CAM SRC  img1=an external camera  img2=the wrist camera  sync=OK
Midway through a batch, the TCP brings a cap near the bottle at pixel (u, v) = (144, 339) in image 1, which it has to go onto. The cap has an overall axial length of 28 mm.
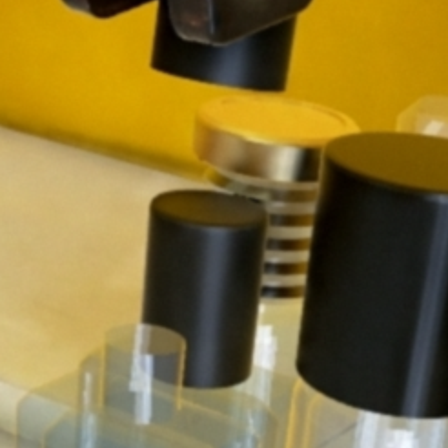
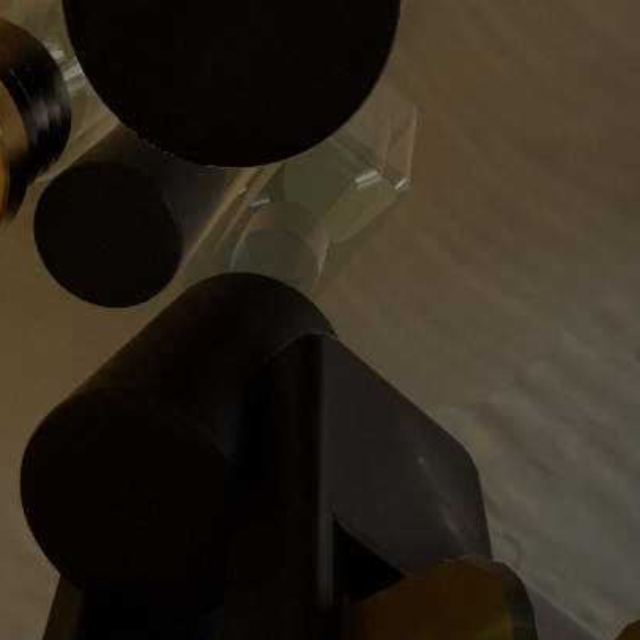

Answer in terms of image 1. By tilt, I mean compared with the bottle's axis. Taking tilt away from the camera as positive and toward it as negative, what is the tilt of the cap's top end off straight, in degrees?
+8°

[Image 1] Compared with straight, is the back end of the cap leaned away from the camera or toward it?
Away from the camera

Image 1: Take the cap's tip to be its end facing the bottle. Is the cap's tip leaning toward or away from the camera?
It's leaning toward the camera.

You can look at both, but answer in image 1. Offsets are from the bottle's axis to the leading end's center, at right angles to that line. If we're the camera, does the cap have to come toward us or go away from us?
away from us

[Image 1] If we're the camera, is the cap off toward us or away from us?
toward us

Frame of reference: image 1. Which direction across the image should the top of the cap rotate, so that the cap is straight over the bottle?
Left

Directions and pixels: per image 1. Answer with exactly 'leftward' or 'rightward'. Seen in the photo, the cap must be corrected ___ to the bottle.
leftward

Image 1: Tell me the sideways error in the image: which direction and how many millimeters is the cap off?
Right, 7 mm
